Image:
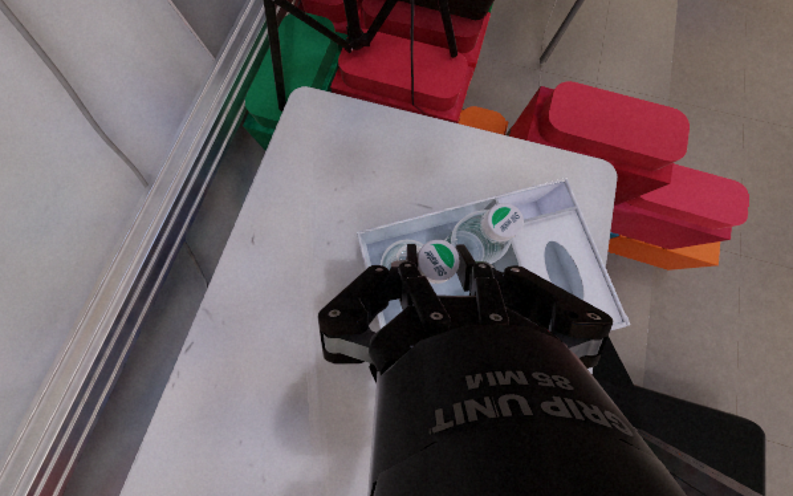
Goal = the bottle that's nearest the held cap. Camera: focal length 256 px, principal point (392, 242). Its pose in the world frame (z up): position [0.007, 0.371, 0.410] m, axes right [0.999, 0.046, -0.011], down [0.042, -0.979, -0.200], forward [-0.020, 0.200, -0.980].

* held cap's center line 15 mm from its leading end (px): (438, 259)
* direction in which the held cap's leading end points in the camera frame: [0.02, 0.24, 0.97]

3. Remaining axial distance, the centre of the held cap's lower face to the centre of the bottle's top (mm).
Unclear from nearly end-on: roughly 10 to 33 mm. A side view would help.

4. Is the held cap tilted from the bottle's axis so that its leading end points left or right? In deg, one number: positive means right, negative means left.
0

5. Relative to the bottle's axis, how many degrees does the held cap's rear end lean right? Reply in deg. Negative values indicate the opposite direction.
0
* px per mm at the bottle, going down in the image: 1.1

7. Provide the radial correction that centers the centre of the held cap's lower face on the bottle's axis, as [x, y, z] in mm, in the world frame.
[-19.3, 5.2, 0.0]

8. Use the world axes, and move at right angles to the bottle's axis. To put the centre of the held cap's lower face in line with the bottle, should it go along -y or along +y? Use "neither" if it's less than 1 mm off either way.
+y

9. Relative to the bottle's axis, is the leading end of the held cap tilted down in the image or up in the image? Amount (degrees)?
down, 3°
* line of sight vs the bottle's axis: 9°

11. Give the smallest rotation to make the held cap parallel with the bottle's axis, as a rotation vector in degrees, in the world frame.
[2, 1, 0]

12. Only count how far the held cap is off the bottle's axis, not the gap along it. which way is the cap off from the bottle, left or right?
right

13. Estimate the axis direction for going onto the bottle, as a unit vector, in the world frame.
[0.00, 0.00, -1.00]
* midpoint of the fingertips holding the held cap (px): (435, 255)
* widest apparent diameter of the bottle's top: 30 px
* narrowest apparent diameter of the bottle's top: 29 px
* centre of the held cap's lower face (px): (435, 263)
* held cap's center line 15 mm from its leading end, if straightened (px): (438, 260)
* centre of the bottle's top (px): (411, 257)

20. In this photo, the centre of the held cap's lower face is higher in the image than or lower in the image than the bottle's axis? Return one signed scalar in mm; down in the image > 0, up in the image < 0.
+6.1
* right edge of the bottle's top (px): (425, 257)
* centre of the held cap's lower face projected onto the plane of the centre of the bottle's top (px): (433, 264)

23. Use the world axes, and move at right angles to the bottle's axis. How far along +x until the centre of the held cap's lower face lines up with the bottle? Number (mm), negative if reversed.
-19.3
